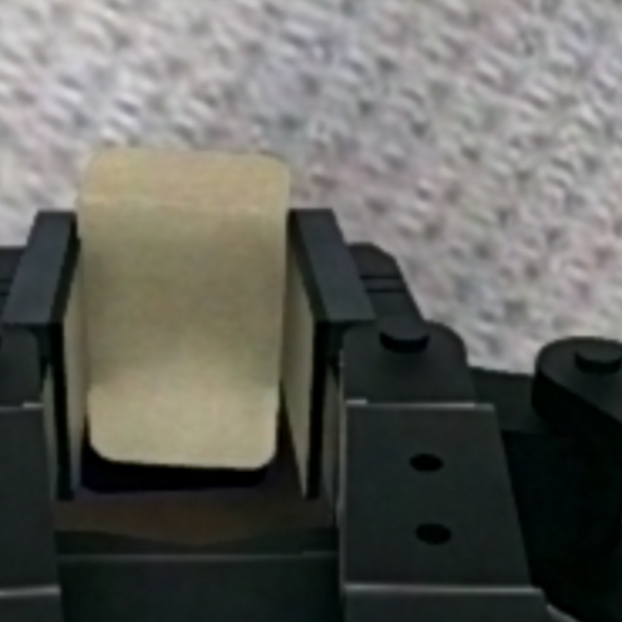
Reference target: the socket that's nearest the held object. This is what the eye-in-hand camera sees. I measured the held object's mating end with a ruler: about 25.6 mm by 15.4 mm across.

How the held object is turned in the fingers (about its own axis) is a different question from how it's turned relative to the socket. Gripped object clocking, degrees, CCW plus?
-6.7°
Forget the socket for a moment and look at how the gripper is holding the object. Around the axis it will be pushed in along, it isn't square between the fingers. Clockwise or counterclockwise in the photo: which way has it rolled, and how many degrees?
clockwise, 6.7 degrees
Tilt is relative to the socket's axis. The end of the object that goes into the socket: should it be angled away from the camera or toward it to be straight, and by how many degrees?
Away from the camera, 1.8°
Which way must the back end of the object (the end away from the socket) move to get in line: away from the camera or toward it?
Toward it
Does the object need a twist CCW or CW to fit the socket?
It needs an 8.3° twist CCW.
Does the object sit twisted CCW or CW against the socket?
It sits twisted 8.3° CW.
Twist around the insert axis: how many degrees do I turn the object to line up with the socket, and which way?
8.3°, counterclockwise
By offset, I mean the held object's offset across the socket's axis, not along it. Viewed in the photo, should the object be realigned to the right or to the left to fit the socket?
Left
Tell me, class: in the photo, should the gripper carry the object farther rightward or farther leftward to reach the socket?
It should carry it farther leftward.
